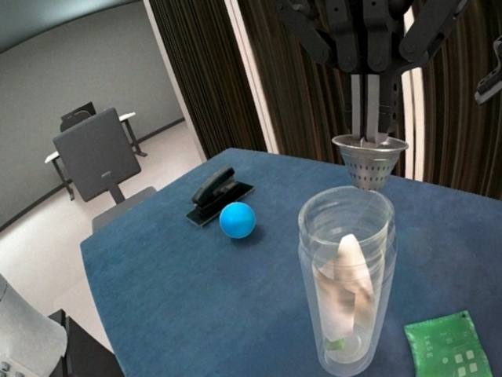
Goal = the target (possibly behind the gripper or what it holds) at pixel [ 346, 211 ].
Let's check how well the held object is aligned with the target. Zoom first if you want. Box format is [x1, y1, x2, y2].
[260, 90, 450, 280]
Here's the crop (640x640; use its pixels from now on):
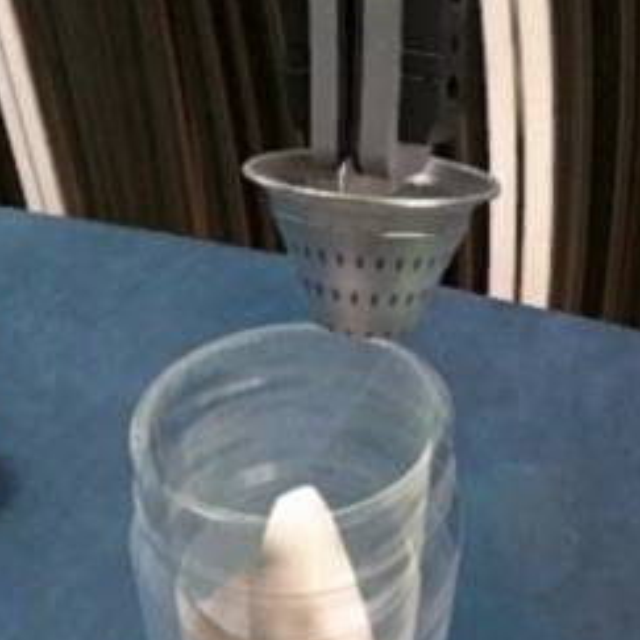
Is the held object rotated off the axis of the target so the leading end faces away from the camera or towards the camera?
Towards
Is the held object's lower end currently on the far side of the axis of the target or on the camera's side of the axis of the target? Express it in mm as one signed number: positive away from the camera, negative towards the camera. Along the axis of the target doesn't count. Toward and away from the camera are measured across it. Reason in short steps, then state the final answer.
Leading end at (362,318), target at (290,410)
Gap along the axis ≈ 3.0 mm
Pushed straight in, it lands at (362,332)
Its miss has a component of 73.6 px away from the camera
Scale that way ≈ 3.34 px/mm
Offset = 73.6 / 3.34 = 22.0 mm
=> 22.0
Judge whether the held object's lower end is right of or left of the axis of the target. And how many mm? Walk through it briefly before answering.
Leading end at (362,318), target at (290,410)
Gap along the axis ≈ 3.0 mm
Pushed straight in, it lands at (362,332)
Its miss has a component of 75.9 px right
Scale that way ≈ 5.56 px/mm
Offset = 75.9 / 5.56 = 13.7 mm
=> Right, 13.7 mm
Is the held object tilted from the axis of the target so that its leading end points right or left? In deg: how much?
Left, 8°
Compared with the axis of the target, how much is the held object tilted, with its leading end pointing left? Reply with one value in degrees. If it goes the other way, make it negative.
8
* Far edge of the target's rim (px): (291,329)
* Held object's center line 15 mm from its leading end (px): (368,238)
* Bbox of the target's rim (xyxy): [147, 329, 434, 514]
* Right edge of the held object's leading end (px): (417,322)
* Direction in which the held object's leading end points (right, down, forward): [0.07, 0.93, 0.36]
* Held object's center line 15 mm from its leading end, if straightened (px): (358,245)
